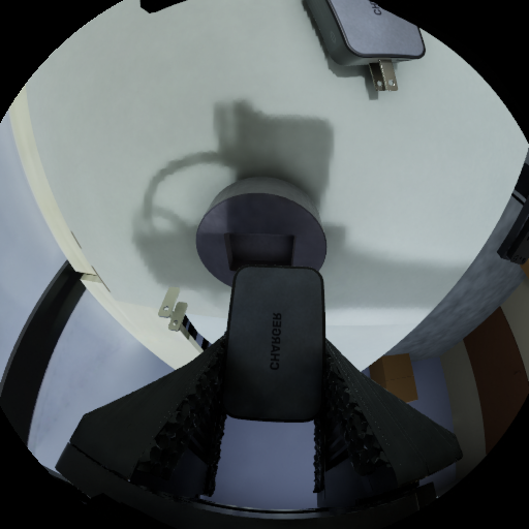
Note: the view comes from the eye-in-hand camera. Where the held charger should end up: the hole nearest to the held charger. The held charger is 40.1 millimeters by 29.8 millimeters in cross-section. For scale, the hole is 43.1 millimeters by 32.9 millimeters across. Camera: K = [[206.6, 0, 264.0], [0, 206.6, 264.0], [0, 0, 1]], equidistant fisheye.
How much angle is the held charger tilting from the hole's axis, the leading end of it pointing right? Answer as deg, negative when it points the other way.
-1
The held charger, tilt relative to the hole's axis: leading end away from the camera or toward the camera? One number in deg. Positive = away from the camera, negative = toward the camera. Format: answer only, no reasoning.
-17
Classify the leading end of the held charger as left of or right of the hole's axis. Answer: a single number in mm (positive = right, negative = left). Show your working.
Leading end at [278, 278], hole at [259, 254]
Gap along the axis ≈ 27.2 mm
Pushed straight in, it lands at [279, 244]
Its miss has a component of 18.5 px right
Scale that way ≈ 1.62 px/mm
Offset = 18.5 / 1.62 = 11.4 mm
So: 11.4
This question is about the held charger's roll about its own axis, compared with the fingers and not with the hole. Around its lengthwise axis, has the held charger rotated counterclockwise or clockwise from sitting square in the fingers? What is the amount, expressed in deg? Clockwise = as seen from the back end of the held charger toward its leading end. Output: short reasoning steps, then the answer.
Across its leading end, its midline runs from [245, 276] to [311, 279]
Square in the fingers, that would run from [245, 276] to [311, 279]
So it's rolled about 0°
So: 0 degrees
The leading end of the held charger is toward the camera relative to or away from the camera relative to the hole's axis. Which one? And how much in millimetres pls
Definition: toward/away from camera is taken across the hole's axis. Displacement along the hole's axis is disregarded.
9.6 mm toward
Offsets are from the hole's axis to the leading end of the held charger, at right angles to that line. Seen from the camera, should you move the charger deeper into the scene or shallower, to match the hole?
Deeper
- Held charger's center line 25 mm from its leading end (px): [276, 326]
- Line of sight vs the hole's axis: 42 degrees
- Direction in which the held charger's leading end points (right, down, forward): [0.06, -0.88, 0.47]
